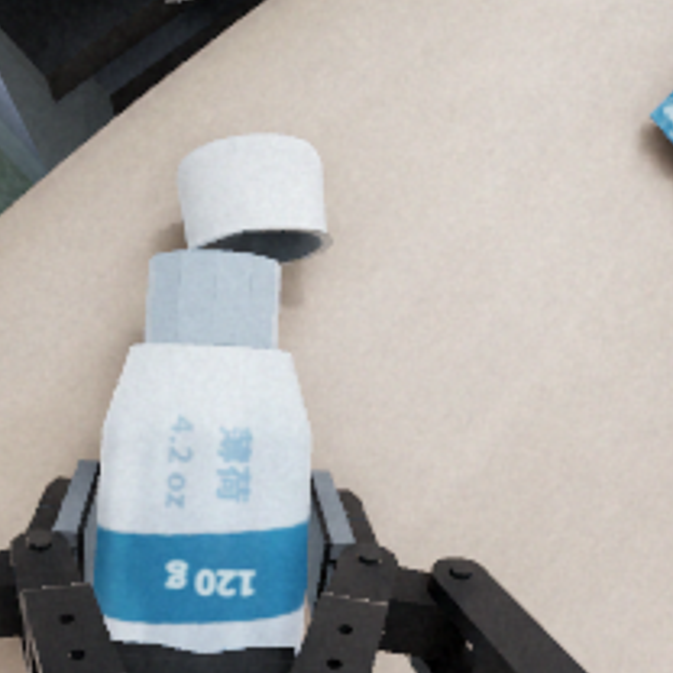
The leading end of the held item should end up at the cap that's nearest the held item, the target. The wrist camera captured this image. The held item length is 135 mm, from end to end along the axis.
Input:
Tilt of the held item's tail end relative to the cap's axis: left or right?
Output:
left
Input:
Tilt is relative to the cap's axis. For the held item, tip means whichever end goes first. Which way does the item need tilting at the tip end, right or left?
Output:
Left
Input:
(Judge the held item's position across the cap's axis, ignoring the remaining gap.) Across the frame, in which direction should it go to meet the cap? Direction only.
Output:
right
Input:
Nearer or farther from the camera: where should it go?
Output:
farther
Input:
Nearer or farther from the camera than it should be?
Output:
nearer
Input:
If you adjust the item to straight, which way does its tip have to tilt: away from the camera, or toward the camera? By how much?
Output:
Away from the camera, 4 degrees
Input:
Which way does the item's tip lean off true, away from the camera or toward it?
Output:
Toward
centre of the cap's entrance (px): [258, 250]
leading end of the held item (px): [214, 262]
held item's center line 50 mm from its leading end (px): [205, 465]
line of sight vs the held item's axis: 79°
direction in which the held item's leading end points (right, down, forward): [0.05, -0.98, 0.17]
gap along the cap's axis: 5 mm
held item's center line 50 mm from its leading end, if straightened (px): [234, 465]
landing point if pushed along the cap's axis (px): [213, 245]
